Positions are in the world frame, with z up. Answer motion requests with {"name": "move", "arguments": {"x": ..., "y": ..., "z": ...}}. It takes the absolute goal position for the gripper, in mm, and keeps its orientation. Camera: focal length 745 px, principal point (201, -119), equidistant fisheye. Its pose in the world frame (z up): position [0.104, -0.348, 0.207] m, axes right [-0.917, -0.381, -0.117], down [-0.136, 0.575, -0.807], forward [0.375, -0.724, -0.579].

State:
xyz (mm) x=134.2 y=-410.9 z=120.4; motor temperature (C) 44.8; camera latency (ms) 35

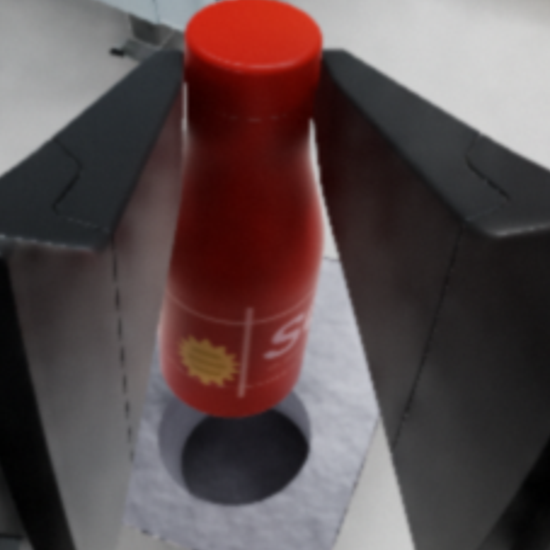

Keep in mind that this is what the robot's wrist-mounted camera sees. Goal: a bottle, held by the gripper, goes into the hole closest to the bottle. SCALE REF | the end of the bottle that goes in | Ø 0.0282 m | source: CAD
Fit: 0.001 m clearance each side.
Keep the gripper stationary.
{"name": "move", "arguments": {"x": 134.2, "y": -410.9, "z": 120.4}}
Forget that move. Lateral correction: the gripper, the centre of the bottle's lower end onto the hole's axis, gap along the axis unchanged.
{"name": "move", "arguments": {"x": 128.6, "y": -397.4, "z": 120.4}}
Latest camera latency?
35 ms
